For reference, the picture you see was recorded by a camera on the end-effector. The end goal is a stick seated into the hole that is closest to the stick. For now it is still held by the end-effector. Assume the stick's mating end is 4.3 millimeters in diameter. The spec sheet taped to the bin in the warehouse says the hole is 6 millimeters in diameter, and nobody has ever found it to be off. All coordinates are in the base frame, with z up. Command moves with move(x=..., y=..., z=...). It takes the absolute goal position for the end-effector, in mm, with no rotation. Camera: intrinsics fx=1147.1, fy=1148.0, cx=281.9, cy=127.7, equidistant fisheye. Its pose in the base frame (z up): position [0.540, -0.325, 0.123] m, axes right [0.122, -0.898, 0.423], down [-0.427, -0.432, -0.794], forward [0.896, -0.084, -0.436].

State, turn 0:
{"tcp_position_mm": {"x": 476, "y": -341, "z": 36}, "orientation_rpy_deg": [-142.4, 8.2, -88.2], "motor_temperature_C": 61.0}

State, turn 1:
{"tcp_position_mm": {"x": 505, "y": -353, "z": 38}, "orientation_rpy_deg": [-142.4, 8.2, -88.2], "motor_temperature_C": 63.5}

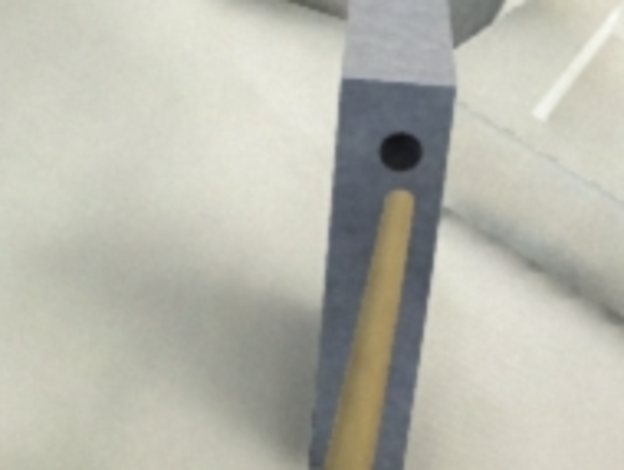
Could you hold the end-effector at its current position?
move(x=505, y=-353, z=38)
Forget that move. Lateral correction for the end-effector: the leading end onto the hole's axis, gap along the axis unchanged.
move(x=505, y=-352, z=39)
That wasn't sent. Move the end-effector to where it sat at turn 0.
move(x=476, y=-341, z=36)
